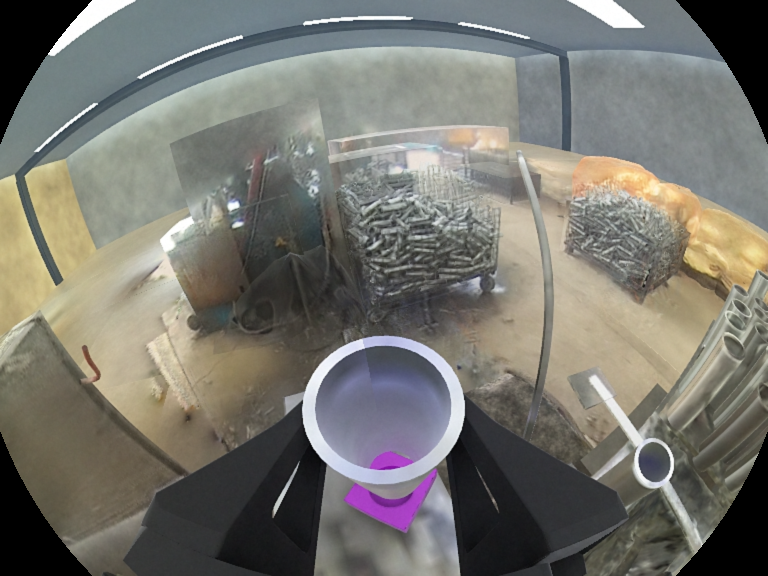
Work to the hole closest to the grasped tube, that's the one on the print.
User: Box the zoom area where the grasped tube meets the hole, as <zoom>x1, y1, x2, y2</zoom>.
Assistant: <zoom>240, 270, 530, 560</zoom>
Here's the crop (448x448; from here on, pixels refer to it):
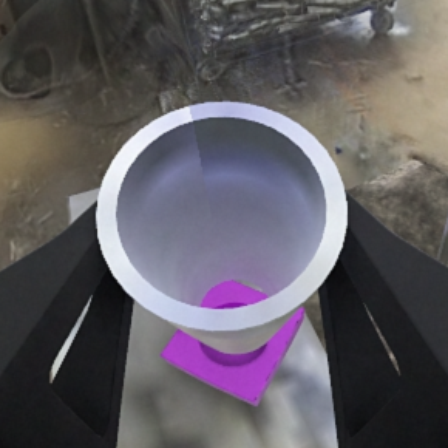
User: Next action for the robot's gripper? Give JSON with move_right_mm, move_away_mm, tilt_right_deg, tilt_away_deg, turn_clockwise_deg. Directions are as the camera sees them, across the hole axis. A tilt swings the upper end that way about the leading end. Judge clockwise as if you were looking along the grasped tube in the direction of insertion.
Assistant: {"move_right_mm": -5.6, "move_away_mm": 7.9, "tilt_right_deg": -1, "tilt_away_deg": 13, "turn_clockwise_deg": 0}
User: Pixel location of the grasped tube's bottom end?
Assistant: [235, 313]
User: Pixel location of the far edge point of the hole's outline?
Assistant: [222, 304]
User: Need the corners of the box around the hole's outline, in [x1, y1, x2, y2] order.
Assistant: [197, 302, 269, 366]
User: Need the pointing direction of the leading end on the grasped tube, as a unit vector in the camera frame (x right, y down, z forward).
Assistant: [0.04, 0.70, 0.72]
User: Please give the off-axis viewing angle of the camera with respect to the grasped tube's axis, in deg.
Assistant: 7°
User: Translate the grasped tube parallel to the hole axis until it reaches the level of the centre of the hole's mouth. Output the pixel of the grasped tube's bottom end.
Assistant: [245, 341]
